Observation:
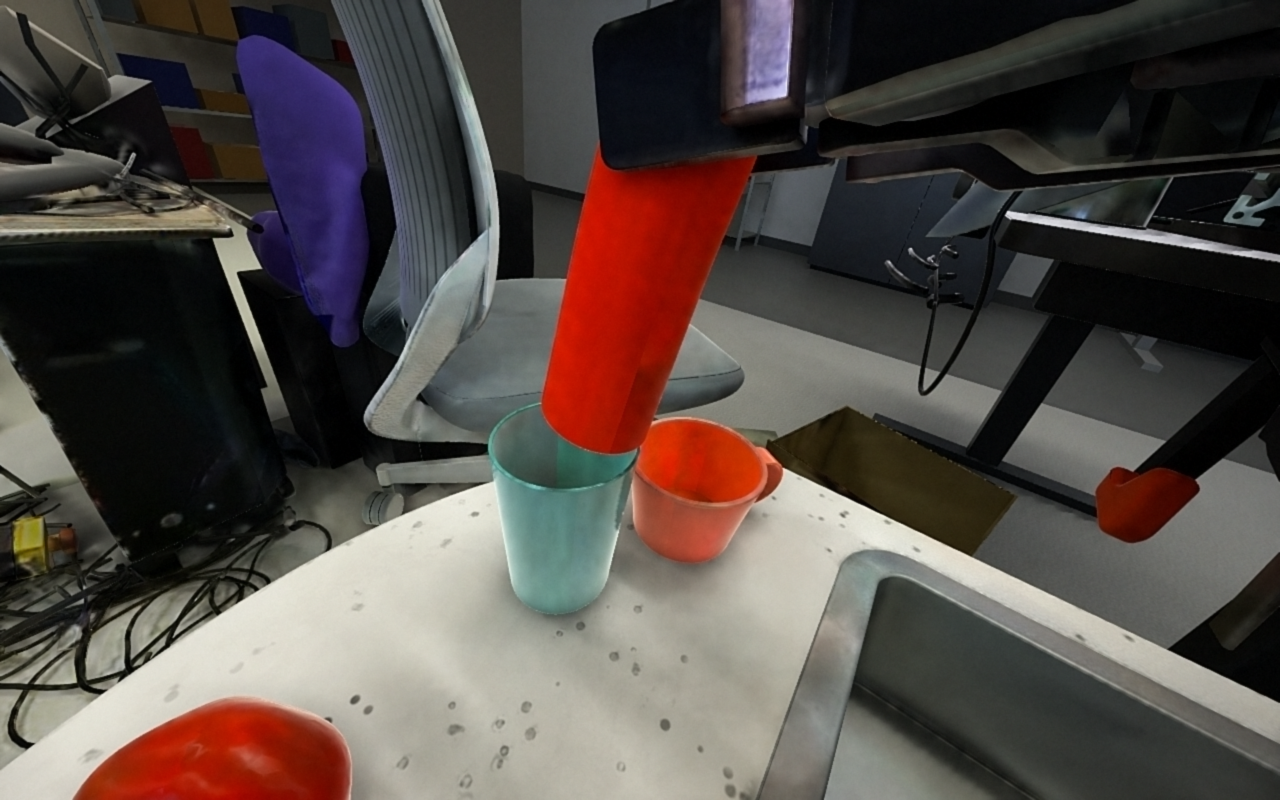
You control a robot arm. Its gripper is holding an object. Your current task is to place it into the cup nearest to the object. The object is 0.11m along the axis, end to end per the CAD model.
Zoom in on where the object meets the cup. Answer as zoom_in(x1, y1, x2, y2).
zoom_in(350, 20, 950, 620)
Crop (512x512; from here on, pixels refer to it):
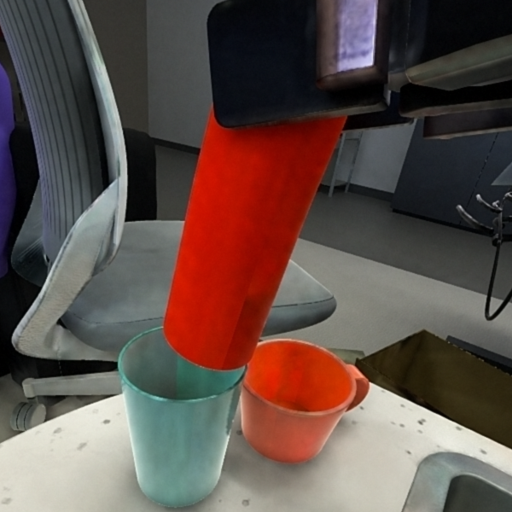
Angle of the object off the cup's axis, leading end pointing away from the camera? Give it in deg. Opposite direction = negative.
2
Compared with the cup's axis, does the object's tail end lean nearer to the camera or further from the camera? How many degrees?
2 deg nearer
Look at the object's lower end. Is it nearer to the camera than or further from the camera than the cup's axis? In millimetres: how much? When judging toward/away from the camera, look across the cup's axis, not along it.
2 mm nearer
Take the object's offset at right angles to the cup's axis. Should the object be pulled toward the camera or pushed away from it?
pushed
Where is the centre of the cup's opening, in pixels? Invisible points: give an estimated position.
[185, 357]
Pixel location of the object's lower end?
[208, 339]
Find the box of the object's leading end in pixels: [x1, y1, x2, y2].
[162, 311, 251, 372]
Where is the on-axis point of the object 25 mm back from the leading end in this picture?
[232, 280]
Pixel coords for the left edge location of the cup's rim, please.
[121, 354]
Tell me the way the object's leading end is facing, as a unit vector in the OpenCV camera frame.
[-0.37, 0.79, 0.50]
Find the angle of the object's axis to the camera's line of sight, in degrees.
56
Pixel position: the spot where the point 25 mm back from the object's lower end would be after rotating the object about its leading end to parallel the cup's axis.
[213, 276]
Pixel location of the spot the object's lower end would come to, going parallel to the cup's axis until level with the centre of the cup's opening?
[206, 361]
